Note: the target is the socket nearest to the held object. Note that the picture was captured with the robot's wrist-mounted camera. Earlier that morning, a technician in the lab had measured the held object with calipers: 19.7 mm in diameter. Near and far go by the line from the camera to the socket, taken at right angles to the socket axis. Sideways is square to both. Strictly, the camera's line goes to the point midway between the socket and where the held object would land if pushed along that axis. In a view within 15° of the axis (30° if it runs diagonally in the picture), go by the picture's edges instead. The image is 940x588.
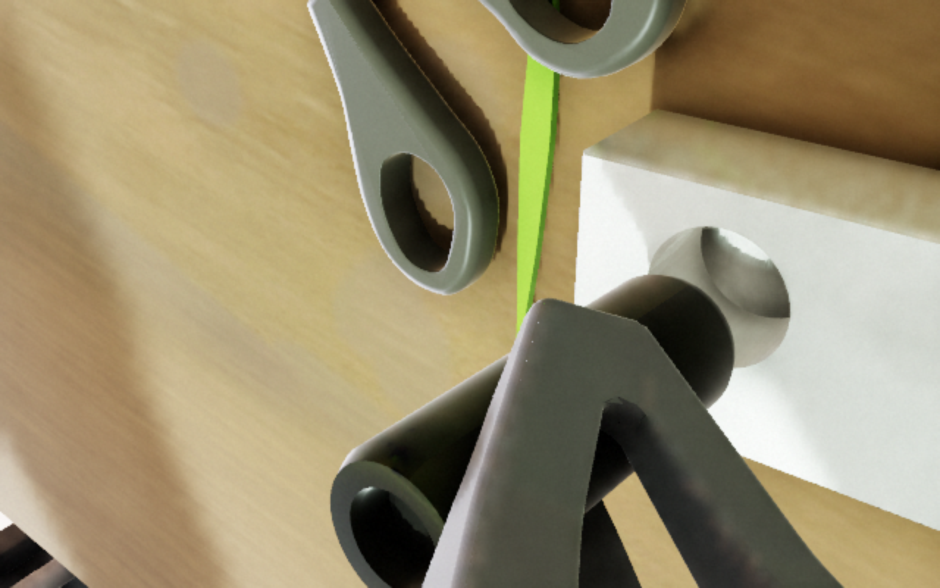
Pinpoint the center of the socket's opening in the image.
(715, 298)
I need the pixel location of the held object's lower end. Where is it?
(672, 339)
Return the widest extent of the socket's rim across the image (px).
155 px
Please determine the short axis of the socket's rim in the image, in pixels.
128 px
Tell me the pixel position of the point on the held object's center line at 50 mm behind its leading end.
(421, 521)
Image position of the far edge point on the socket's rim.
(670, 340)
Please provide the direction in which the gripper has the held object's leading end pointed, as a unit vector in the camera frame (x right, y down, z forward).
[0.64, -0.34, 0.69]
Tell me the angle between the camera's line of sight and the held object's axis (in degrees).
39°
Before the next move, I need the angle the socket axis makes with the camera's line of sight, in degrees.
35°
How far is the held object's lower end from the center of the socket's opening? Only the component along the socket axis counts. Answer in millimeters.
11 mm
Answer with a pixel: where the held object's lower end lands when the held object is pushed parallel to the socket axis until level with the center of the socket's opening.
(709, 306)
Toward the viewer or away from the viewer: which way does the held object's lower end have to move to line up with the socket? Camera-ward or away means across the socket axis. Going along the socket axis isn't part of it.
toward
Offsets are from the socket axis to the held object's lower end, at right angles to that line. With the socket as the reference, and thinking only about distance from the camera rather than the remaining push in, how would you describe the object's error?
Further from the camera than the target
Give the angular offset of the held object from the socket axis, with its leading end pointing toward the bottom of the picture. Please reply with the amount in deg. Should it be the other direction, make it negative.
4
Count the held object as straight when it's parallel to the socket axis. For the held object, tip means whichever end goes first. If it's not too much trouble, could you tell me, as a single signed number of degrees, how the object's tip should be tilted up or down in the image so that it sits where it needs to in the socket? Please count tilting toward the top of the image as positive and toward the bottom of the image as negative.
+4°
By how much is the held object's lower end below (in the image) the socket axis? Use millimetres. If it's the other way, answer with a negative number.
0
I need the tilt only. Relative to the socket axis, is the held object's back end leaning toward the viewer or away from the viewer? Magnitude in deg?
away, 1°
